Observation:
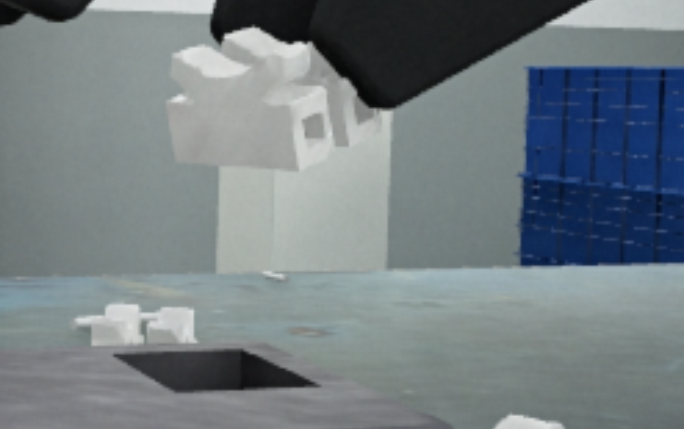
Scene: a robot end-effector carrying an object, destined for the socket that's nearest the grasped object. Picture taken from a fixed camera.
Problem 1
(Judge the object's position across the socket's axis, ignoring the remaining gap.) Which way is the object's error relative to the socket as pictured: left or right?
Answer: Right
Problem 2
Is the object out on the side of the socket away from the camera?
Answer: Yes
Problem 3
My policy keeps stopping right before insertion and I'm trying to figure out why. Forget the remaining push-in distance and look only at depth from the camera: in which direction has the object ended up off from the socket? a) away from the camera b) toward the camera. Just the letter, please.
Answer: a
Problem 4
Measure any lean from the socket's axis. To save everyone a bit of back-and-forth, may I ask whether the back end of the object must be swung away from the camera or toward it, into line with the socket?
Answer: Away
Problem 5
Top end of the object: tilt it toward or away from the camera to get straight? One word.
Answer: away
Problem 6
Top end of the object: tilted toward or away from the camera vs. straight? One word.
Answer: toward
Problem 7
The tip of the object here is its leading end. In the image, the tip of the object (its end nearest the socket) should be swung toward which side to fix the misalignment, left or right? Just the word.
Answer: left
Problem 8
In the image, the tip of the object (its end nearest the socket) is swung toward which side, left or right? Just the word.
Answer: right
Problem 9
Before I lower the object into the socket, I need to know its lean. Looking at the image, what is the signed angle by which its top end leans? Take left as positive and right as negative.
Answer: 11°
